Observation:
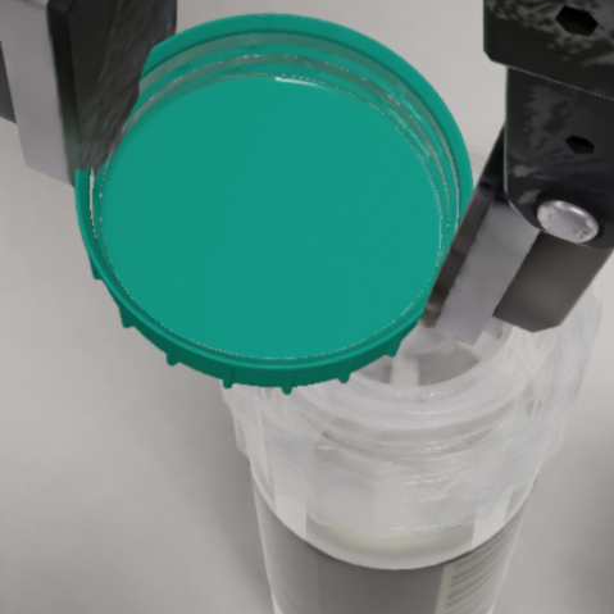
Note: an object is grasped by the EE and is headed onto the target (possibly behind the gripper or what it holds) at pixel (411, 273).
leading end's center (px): [276, 227]
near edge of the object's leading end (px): [270, 398]
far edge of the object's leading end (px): [281, 69]
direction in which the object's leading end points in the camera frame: [-0.31, 0.32, 0.90]
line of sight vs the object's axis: 23°
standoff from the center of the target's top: 0.89 cm
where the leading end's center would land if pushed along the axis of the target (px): [279, 266]
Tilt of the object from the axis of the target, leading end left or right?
left
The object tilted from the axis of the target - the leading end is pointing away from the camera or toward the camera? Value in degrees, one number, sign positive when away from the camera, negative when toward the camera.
+8
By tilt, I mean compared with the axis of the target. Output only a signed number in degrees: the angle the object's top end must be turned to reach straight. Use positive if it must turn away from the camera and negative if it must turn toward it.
8
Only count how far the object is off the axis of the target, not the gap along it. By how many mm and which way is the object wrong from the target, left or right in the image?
15.2 mm left
